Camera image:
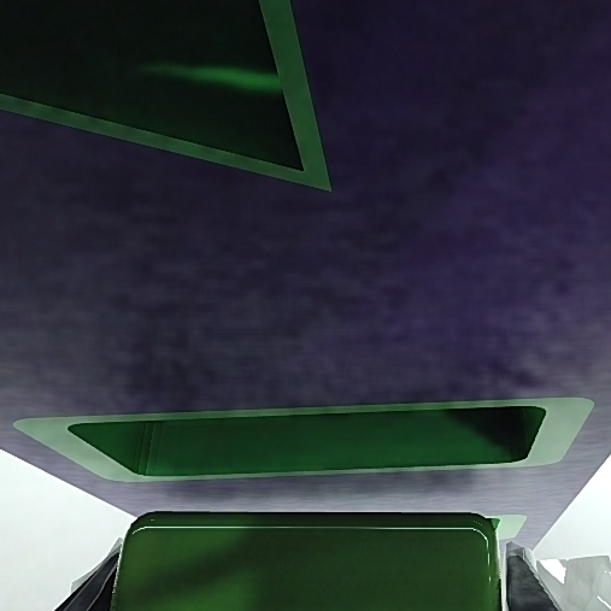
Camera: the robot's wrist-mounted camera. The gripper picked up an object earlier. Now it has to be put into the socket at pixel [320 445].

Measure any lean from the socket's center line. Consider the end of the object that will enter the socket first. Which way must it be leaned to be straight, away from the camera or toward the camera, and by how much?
Away from the camera, 1.6°

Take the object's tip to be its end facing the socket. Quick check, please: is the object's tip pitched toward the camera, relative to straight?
Yes

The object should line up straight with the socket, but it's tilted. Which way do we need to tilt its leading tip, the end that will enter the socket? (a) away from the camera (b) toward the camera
a

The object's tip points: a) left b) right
b

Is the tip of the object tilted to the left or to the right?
The tip is tilted to the right.

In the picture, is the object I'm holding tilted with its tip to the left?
No

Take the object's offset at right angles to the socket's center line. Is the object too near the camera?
No

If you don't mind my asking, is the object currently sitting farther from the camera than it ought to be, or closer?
farther
